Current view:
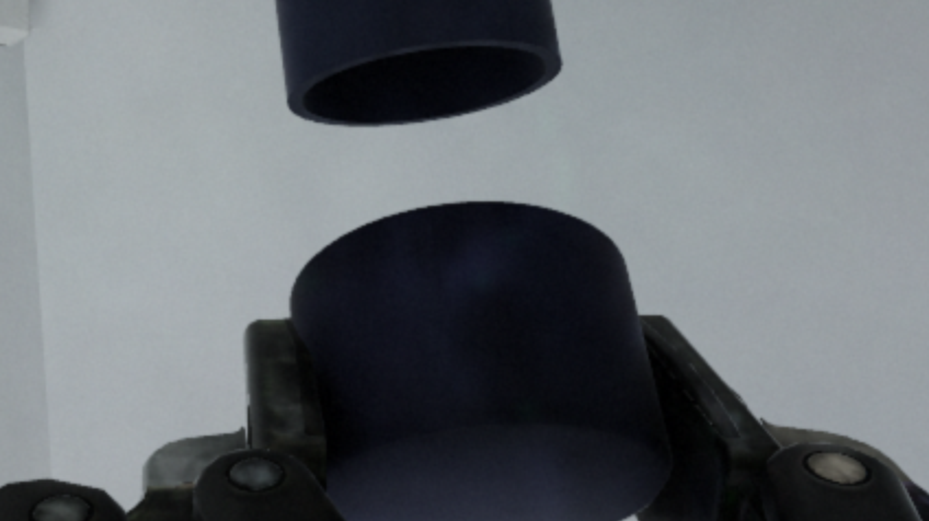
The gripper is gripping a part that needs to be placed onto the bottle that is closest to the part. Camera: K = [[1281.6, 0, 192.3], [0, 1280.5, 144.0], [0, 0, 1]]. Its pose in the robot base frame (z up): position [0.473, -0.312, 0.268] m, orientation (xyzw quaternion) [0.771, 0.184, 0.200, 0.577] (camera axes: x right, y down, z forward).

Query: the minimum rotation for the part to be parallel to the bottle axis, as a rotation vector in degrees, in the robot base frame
[16, 15, 0]
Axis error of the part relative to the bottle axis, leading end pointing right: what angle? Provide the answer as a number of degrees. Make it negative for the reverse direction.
0
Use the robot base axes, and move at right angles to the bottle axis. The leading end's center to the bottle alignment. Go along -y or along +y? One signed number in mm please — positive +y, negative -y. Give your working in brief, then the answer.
Move right ≈ -0.2 mm, along [0.73, 0.69, 0.00]
Move farther from the camera ≈ 0.2 mm, along [0.69, -0.73, 0.00]
y: -0.2 × 0.69 + 0.2 × -0.73 = -0.3 mm
Answer: -0.3
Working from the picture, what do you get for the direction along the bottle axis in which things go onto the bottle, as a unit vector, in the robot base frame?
[0.00, 0.00, -1.00]
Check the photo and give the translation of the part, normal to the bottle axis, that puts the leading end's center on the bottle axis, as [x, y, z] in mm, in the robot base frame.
[0.0, -0.3, 0.0]
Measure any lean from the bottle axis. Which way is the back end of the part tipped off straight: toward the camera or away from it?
The back end is tipped toward the camera.
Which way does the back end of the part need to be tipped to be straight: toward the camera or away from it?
The back end needs to be tipped away from the camera.
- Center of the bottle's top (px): (422, 87)
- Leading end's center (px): (454, 289)
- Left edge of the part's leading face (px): (291, 308)
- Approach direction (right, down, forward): [-0.10, -0.96, 0.25]
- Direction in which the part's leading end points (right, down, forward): [-0.01, -0.80, 0.59]
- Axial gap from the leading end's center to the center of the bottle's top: 27.3 mm
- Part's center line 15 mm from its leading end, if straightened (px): (472, 407)
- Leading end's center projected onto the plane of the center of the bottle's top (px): (424, 87)
